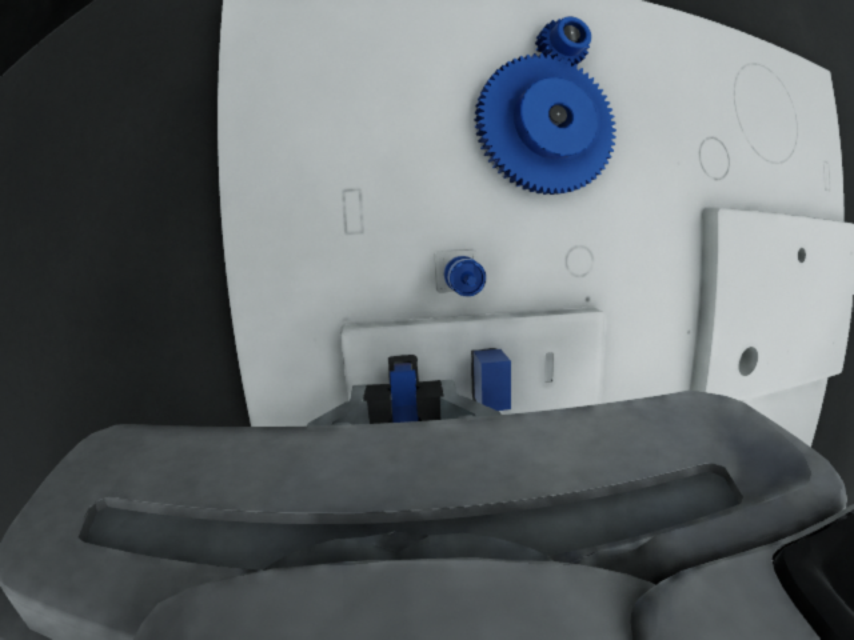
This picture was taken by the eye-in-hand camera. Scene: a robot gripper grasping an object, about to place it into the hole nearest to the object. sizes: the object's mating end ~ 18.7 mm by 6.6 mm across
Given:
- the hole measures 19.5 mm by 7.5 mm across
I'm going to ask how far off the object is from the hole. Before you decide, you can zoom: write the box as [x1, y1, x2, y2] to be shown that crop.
[330, 310, 470, 450]
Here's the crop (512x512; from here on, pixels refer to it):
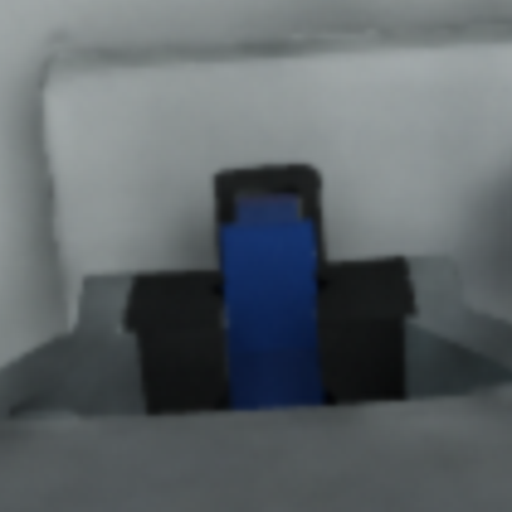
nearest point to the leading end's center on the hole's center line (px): [274, 282]
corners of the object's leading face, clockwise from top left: [236, 197], [296, 193], [306, 338], [249, 341]
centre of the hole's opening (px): [272, 265]
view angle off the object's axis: 27 degrees

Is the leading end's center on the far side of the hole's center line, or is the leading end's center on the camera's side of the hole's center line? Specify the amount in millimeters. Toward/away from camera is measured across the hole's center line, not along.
1.6 mm to the camera's side

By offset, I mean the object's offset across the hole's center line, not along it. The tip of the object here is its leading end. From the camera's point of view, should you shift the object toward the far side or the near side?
The far side
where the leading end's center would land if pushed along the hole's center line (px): [271, 252]

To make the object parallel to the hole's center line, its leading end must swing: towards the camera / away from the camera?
away

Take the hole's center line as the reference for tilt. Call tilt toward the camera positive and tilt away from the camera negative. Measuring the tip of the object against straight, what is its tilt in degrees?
+7°
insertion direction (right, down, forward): [-0.07, -0.21, 0.97]
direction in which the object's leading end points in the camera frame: [-0.06, -0.32, 0.94]
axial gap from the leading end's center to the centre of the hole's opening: 5.5 mm

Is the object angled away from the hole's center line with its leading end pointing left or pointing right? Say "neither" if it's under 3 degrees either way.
neither
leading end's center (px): [272, 269]

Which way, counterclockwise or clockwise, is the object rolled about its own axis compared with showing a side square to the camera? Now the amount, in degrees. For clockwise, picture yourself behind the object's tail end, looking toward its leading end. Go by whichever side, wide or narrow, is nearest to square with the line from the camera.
2 degrees counterclockwise
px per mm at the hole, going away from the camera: 7.9
